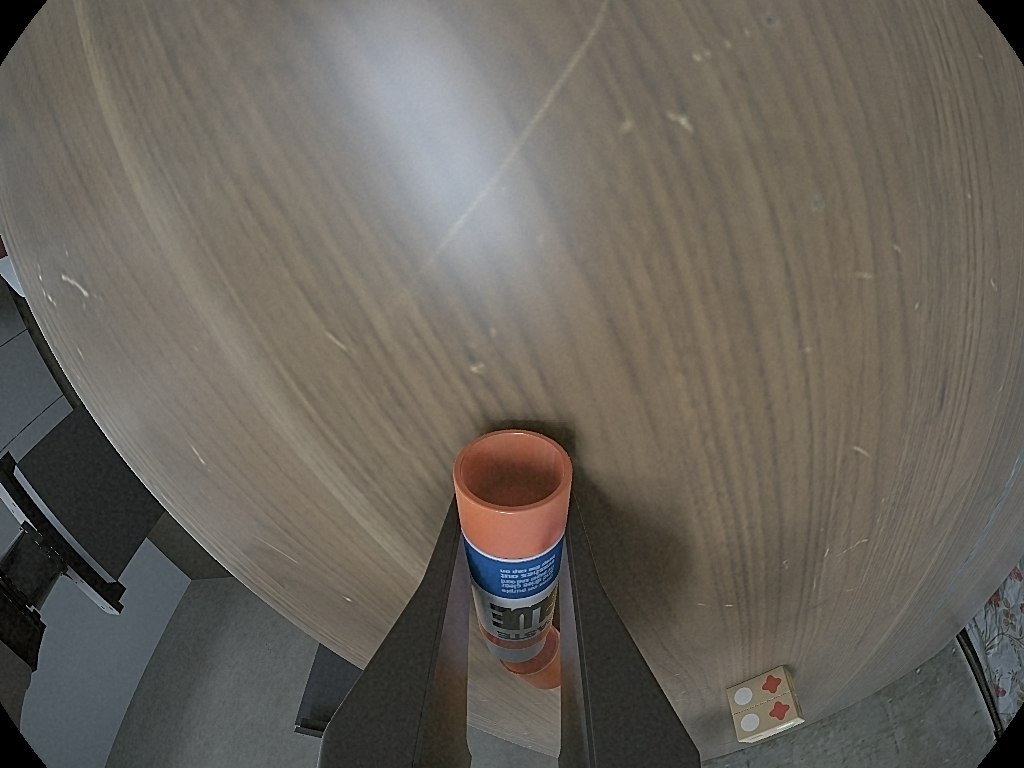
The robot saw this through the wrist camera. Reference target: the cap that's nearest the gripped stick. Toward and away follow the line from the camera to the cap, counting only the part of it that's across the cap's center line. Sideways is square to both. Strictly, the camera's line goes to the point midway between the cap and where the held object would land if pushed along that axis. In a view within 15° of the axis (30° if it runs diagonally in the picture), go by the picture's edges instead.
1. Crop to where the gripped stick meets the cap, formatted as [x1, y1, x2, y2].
[370, 430, 670, 730]
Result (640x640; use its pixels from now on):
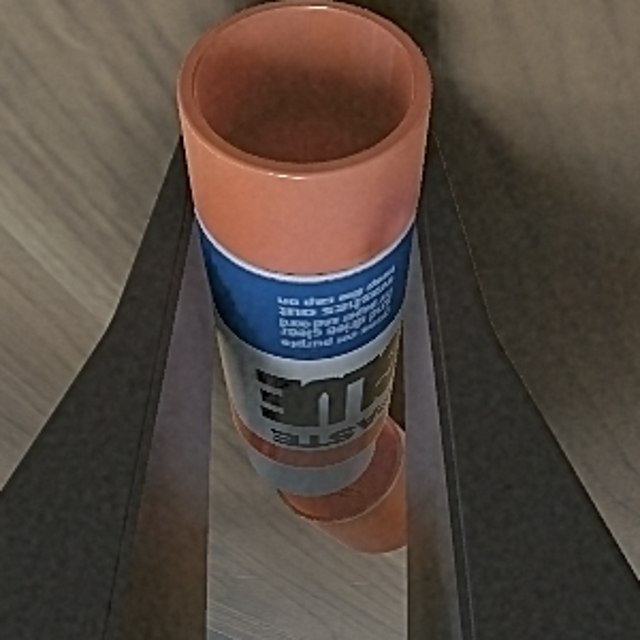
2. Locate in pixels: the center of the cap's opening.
(336, 459)
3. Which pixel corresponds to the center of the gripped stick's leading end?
(310, 438)
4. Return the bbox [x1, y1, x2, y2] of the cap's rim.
[278, 404, 396, 516]
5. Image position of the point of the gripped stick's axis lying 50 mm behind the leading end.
(308, 308)
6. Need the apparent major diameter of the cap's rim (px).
127 px
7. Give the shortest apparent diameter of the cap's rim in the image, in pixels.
103 px
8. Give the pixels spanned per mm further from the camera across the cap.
4.2
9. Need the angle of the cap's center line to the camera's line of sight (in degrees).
33 degrees
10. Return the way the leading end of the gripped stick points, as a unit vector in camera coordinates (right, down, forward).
[0.01, 0.84, 0.54]
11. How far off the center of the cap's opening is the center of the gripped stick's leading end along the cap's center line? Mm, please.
12 mm
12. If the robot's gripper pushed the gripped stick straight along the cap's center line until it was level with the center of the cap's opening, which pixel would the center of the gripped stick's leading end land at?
(335, 460)
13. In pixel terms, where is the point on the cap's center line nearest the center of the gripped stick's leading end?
(310, 437)
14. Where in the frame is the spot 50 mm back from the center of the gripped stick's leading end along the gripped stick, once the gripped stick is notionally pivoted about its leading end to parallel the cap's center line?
(168, 304)
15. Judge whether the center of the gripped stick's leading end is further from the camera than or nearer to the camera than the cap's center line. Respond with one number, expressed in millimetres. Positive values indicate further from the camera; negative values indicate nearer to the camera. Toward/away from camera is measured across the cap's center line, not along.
0
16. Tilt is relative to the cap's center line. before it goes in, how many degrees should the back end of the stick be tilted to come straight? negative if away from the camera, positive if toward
-19°
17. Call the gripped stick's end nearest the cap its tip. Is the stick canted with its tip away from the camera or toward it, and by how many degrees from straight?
Tip away from the camera, 19°
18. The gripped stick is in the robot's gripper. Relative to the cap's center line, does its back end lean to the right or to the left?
Right
